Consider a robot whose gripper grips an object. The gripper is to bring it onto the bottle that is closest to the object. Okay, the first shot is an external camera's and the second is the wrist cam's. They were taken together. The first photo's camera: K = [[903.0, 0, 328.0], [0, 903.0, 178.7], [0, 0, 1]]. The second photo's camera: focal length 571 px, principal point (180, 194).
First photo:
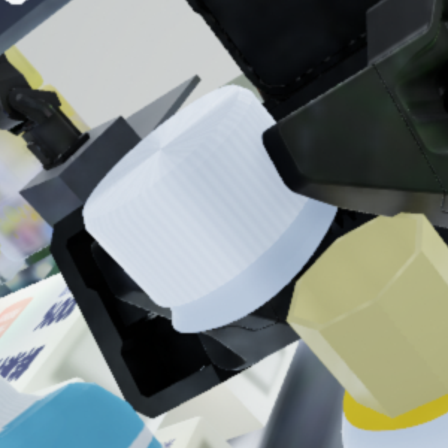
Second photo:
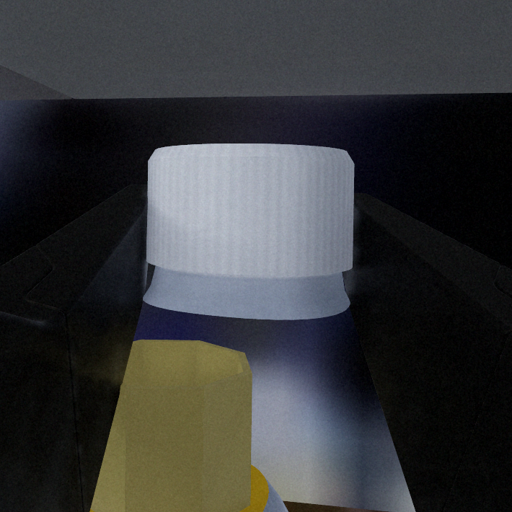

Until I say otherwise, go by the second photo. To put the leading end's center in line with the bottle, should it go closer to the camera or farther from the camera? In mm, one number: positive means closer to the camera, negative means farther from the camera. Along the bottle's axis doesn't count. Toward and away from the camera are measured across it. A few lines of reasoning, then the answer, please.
The second photo: leading end at (246, 297), bottle at (168, 360)
The first photo: leading end at (254, 257), bottle at (354, 268)
Let g be the gap along the axis, d the offset away from the second photo's camera, and s the offset to the right in the second photo
s ≈ 14.0 mm
In the second photo it looks 11.2 mm out along the axis: 0.96 g + 0.29 d - 0.02 s = 11.2
In the first photo it looks 12.9 mm out along the axis: 0.91 g - 0.37 d + 0.19 s = 12.9
Solving: g = 11.7 mm, d = 1.0 mm
Answer: 1.0
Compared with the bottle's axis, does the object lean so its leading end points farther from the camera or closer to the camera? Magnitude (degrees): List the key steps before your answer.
If it were straight, the object would be seen about 79° from end-on
It's seen about 80° from end-on
Its rear end leans 80 - 79 = 1° farther from the camera, so its leading end points closer to the camera
Answer: 1° closer
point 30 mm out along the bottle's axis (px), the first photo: (253, 142)
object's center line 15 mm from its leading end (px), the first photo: (202, 197)
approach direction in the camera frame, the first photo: [0.58, 0.74, 0.33]
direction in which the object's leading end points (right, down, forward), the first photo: [0.59, 0.73, 0.34]
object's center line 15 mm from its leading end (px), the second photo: (248, 214)
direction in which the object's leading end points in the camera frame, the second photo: [-0.02, 1.00, 0.00]
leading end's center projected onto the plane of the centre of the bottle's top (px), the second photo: (245, 361)
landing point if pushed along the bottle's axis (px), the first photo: (292, 301)
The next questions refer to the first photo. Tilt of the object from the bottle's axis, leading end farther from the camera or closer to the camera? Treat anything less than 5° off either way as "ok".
ok
